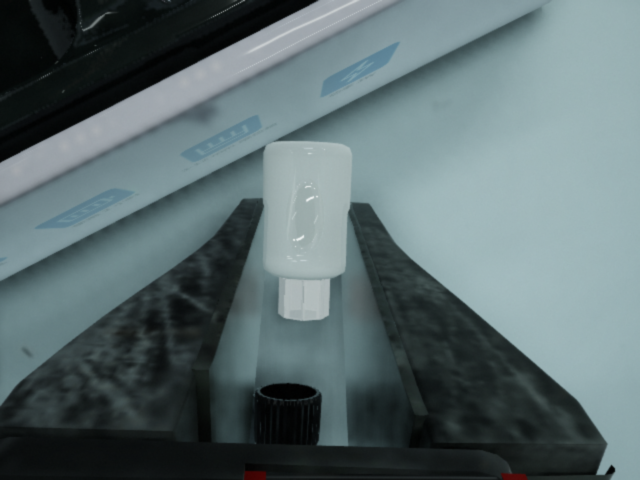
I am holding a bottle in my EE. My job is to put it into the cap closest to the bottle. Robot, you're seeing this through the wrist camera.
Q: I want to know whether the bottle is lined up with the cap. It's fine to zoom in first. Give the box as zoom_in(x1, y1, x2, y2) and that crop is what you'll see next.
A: zoom_in(100, 110, 420, 430)
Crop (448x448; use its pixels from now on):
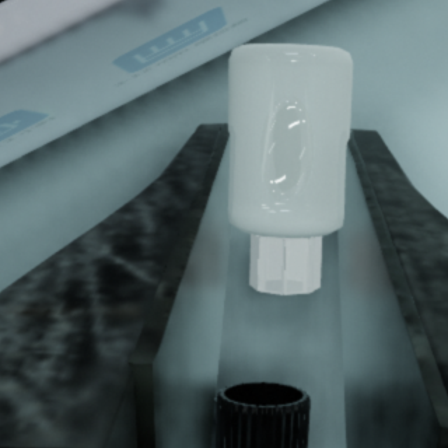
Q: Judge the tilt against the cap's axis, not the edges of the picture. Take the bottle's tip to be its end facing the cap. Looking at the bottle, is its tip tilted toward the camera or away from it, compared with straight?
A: away
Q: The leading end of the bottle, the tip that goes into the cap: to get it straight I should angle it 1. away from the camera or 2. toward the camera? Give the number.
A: 2
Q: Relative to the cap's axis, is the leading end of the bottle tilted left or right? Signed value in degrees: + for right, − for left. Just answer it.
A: +1
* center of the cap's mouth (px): (263, 393)
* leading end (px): (285, 285)
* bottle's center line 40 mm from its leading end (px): (291, 52)
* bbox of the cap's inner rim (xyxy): [224, 383, 303, 405]
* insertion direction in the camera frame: [-0.04, 1.00, 0.00]
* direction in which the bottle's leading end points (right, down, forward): [-0.03, 0.99, 0.11]
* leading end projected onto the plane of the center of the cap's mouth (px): (280, 394)
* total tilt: 6°
